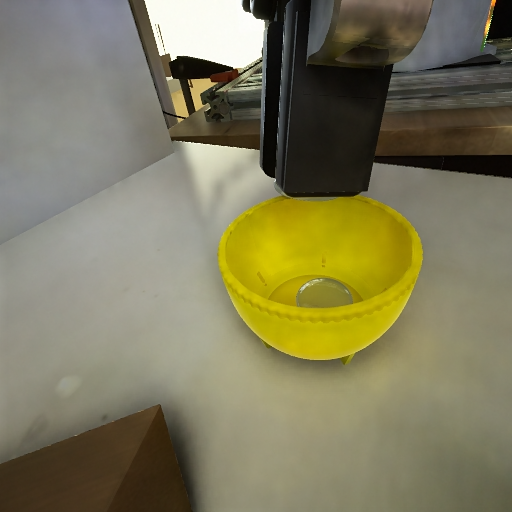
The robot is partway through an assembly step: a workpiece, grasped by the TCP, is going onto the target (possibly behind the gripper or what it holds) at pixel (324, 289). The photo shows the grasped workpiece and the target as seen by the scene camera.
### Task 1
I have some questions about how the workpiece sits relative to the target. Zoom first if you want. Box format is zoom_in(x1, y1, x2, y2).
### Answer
zoom_in(210, 140, 400, 330)
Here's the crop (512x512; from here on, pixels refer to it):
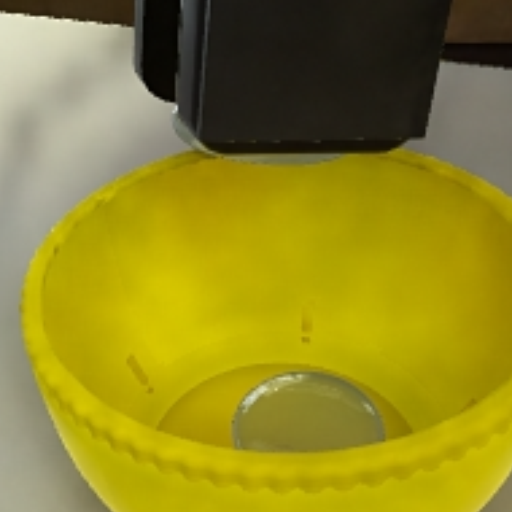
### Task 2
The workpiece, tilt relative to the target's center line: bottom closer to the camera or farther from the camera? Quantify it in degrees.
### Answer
12.7 degrees closer
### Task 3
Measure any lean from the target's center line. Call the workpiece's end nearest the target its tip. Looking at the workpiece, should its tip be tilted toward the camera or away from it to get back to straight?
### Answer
away
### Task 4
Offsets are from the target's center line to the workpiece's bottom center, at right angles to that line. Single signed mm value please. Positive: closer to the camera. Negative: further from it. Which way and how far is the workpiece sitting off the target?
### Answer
-4
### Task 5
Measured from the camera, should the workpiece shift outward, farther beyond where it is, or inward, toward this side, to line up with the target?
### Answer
Inward
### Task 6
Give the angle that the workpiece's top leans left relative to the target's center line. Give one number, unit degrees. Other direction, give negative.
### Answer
-7.6
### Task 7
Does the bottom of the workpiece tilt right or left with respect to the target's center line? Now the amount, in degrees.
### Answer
7.6 degrees left
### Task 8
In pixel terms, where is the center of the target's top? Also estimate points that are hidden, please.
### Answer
(308, 404)
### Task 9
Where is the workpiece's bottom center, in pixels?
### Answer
(265, 144)
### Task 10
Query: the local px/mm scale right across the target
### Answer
7.9
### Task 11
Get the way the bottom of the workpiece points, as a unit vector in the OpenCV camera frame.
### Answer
[-0.04, 0.88, 0.48]
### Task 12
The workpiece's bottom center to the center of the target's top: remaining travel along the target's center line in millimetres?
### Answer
36 mm
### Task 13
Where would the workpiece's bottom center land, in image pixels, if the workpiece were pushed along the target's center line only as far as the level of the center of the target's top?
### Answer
(269, 383)
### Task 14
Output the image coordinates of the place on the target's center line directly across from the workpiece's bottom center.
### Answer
(314, 159)
